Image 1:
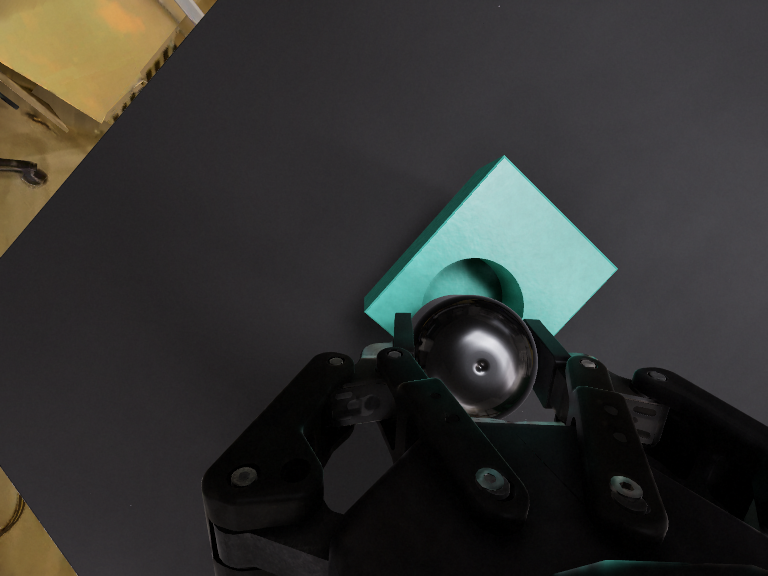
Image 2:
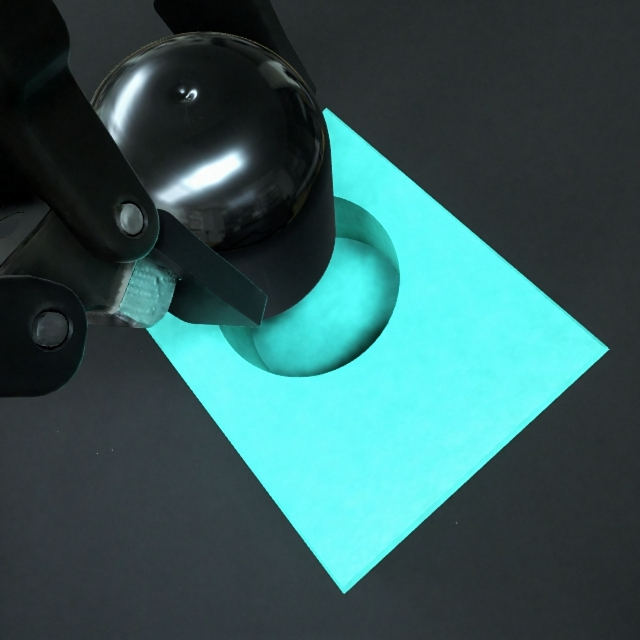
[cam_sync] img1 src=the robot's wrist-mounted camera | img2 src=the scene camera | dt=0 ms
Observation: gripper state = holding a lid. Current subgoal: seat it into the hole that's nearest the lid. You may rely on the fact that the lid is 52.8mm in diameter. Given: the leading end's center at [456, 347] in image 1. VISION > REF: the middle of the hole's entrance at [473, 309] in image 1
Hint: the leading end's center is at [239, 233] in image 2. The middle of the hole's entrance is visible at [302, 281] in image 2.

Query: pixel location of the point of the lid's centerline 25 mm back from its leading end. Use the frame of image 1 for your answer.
[466, 355]
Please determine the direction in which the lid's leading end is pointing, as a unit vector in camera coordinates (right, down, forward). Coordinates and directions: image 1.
[0.03, 0.03, 1.00]
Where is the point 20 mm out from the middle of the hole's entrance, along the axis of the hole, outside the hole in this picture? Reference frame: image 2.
[280, 253]
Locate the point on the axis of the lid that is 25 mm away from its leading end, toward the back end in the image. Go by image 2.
[219, 181]
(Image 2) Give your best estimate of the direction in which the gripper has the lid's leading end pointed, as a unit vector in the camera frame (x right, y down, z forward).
[0.05, 0.32, 0.95]
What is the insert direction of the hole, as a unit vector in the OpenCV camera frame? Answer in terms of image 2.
[0.23, 0.26, 0.94]
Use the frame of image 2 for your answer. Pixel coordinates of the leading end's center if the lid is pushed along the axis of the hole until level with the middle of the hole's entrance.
[250, 245]
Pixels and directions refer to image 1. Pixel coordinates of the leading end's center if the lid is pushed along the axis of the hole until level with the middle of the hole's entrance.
[452, 342]
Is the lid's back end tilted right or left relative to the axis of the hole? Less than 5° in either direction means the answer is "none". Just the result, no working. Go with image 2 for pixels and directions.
Right
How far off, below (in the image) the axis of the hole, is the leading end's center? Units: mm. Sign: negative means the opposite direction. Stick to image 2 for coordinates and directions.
-12.4
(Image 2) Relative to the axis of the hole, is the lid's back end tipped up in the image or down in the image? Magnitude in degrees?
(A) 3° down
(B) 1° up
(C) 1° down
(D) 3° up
D
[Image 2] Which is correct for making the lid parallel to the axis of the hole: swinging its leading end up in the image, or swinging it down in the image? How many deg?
3° up
